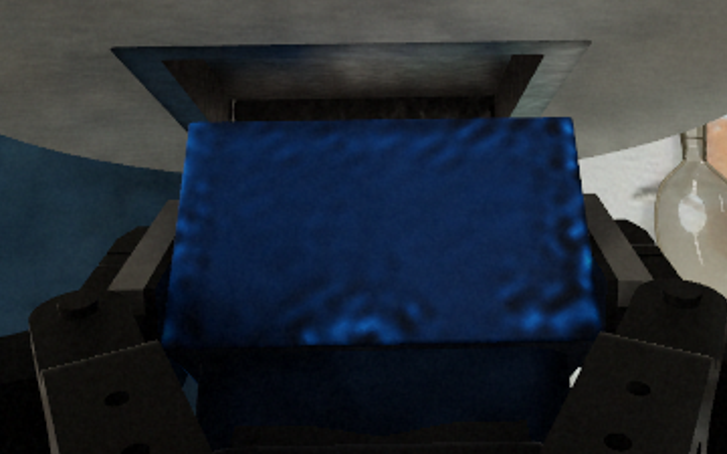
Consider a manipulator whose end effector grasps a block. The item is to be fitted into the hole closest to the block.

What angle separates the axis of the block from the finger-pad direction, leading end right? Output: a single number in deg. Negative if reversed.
0
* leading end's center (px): [384, 196]
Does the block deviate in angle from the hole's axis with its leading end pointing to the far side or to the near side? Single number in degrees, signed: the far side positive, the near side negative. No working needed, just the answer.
14
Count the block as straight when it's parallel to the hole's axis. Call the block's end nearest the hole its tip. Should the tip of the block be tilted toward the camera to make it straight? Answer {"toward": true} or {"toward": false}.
{"toward": true}
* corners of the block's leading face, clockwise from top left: [187, 122], [574, 116], [523, 248], [246, 253]
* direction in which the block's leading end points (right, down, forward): [-0.02, -0.86, 0.51]
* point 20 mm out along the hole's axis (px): [360, 204]
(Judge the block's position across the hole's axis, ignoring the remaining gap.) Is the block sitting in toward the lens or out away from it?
in
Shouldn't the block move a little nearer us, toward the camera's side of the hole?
No
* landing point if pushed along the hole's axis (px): [382, 103]
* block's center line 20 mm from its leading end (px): [385, 297]
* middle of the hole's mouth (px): [359, 107]
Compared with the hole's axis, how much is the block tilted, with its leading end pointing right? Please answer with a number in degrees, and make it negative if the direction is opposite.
1
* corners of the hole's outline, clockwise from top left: [160, 59], [545, 53], [496, 140], [228, 146]
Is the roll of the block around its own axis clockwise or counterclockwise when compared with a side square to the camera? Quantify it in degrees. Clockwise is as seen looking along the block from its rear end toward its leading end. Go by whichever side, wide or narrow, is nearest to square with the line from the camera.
0 deg
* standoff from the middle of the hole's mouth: 19 mm
